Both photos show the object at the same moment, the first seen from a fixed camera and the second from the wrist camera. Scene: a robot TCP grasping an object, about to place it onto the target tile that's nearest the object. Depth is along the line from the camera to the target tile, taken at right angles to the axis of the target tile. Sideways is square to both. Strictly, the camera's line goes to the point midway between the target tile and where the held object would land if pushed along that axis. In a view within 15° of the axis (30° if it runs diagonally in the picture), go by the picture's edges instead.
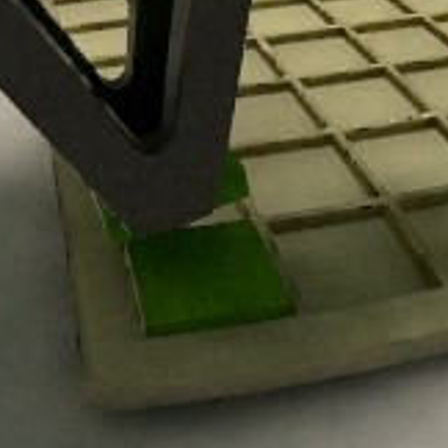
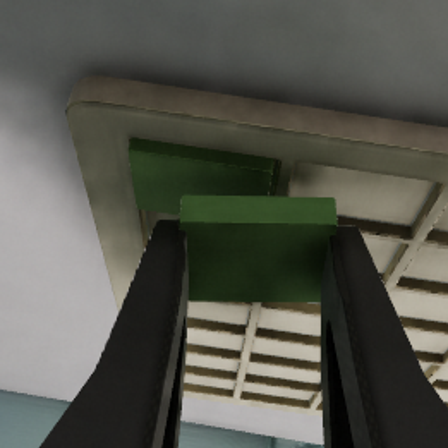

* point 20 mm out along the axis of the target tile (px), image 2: [178, 298]
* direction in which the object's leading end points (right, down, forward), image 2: [-0.02, -0.72, 0.69]
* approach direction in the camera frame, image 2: [0.12, -0.83, 0.54]
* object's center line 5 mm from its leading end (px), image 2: [256, 263]
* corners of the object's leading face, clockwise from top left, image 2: [181, 194], [336, 196], [323, 277], [187, 275]
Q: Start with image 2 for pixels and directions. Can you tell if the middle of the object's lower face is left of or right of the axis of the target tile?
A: right
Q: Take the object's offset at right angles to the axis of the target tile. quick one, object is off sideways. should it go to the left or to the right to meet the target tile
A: to the left
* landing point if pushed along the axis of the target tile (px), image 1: [164, 232]
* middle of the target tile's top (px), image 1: [204, 267]
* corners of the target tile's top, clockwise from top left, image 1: [123, 235], [252, 216], [293, 303], [144, 326]
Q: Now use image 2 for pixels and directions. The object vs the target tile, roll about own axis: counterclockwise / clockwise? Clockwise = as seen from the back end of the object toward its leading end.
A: counterclockwise
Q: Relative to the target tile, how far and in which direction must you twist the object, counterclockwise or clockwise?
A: Twist it 3° clockwise.
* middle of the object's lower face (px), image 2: [257, 238]
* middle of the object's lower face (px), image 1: [164, 190]
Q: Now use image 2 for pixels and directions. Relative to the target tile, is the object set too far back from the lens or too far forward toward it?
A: Too far forward toward the lens, 5 mm.
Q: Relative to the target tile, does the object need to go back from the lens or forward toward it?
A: Back from the lens, 5 mm.
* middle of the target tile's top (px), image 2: [199, 192]
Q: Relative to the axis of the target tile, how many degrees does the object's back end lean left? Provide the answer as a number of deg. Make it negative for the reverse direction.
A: -6
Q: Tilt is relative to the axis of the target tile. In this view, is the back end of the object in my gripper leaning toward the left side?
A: No
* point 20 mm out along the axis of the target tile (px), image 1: [207, 166]
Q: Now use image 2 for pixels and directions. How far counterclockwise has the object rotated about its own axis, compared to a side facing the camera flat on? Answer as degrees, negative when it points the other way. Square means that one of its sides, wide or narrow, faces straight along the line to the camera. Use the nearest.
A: -1
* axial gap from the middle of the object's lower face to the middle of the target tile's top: 9 mm
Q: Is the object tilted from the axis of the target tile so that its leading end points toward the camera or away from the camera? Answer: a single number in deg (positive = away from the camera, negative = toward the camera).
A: 12
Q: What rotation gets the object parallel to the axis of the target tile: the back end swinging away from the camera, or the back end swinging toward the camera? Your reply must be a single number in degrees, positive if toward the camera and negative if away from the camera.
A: -12
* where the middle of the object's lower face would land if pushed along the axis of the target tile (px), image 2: [264, 190]
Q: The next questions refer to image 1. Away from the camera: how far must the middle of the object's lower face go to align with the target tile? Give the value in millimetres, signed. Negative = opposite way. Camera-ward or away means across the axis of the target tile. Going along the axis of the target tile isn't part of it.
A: -10
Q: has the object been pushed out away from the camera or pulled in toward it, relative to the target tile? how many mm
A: pushed out away from the camera, 10 mm
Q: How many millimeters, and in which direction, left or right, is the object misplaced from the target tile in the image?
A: 7 mm, left
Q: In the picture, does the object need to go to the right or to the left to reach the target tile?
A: It needs to go to the right.
